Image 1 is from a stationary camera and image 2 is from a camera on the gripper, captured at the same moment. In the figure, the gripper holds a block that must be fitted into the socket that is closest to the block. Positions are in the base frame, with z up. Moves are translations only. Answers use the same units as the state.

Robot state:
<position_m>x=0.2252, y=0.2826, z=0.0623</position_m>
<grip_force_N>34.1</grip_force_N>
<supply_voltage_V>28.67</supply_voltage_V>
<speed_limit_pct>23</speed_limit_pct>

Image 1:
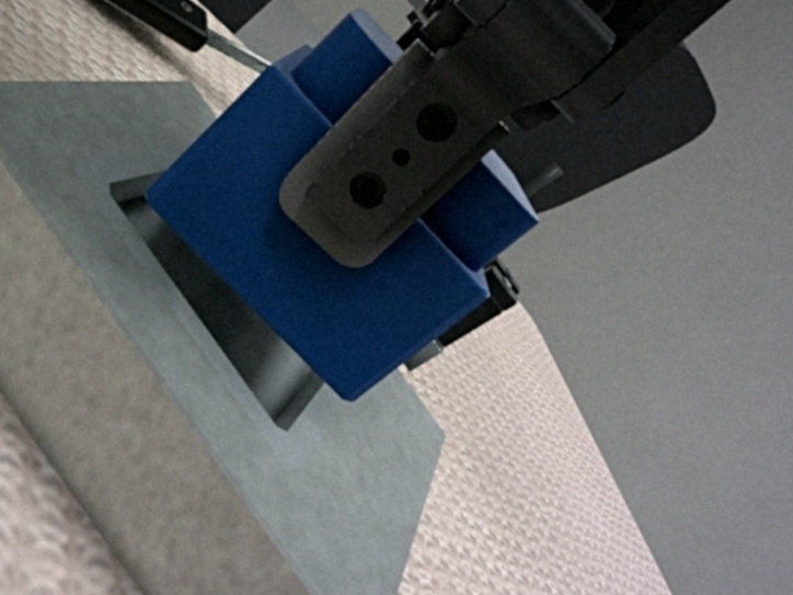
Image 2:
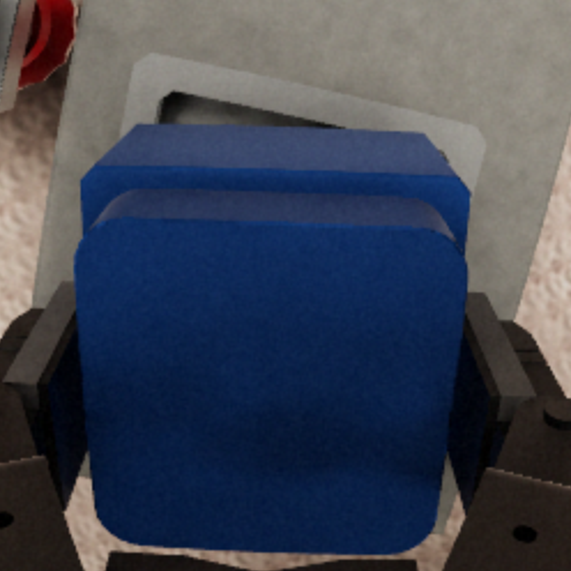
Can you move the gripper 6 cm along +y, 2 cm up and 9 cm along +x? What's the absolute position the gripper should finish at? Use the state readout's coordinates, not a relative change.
x=0.3152, y=0.3426, z=0.0823
